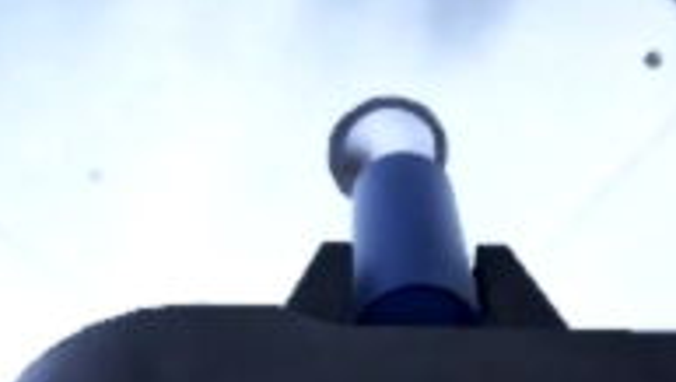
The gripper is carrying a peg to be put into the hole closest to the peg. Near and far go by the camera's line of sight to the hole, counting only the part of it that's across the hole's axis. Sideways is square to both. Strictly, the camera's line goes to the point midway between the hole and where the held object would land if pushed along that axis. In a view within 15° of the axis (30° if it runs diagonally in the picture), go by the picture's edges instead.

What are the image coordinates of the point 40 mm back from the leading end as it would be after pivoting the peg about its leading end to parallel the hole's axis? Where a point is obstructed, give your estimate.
(450, 304)

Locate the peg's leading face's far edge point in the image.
(423, 243)

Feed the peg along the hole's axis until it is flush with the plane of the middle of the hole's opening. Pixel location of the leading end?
(376, 140)

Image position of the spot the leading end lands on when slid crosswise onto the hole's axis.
(417, 216)

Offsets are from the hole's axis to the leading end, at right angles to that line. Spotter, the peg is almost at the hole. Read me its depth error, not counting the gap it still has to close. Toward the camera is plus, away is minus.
+3 mm

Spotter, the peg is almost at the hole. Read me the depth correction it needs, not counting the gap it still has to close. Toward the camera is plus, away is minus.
-3 mm

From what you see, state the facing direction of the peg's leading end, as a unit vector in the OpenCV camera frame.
[0.00, -0.25, 0.97]

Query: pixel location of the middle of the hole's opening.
(389, 154)

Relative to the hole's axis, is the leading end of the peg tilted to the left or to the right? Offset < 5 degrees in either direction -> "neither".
Right

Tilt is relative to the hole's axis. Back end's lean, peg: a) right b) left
b

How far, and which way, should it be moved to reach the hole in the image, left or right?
1 mm right

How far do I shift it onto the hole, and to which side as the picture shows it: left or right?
1 mm to the right

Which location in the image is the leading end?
(403, 199)

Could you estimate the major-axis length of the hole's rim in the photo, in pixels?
95 px

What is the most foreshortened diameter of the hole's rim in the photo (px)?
89 px
